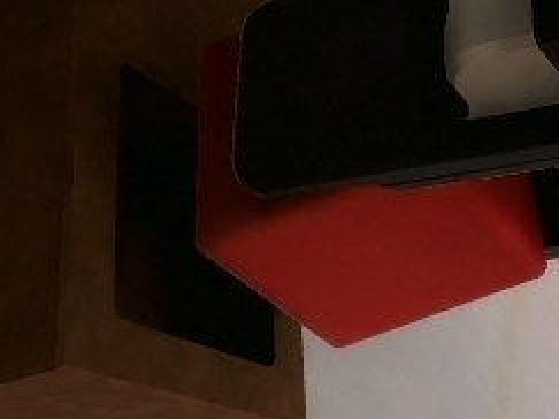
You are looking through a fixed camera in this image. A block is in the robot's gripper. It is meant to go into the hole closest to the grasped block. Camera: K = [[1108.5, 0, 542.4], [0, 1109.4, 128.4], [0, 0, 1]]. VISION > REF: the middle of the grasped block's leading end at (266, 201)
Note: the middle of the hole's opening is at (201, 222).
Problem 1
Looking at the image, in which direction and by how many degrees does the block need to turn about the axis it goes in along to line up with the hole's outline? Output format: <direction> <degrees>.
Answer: counterclockwise 11

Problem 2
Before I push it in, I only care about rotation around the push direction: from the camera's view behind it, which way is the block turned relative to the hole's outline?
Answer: Clockwise

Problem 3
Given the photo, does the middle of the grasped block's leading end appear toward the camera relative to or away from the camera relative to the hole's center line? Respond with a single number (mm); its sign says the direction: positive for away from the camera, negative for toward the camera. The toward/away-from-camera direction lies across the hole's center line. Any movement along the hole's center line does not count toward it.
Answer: 3.6

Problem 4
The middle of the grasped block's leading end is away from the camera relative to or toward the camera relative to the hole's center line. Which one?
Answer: Away

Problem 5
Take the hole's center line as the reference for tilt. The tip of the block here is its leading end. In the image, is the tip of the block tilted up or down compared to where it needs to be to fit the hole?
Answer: down

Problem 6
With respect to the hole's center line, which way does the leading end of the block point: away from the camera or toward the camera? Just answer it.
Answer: Toward

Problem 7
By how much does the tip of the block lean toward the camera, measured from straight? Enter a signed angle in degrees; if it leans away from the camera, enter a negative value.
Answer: 3°

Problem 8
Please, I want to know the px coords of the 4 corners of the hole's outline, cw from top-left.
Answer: (120, 60), (267, 152), (275, 369), (113, 315)

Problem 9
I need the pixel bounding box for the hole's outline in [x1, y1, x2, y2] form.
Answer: [113, 60, 275, 369]

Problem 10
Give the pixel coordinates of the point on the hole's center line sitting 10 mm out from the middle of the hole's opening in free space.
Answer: (275, 200)

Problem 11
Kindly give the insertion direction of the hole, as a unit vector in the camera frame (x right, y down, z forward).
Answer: [-0.93, 0.27, 0.25]

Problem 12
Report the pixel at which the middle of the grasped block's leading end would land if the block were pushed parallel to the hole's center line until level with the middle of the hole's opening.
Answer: (217, 216)

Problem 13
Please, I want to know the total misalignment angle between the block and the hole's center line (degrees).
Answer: 6 degrees
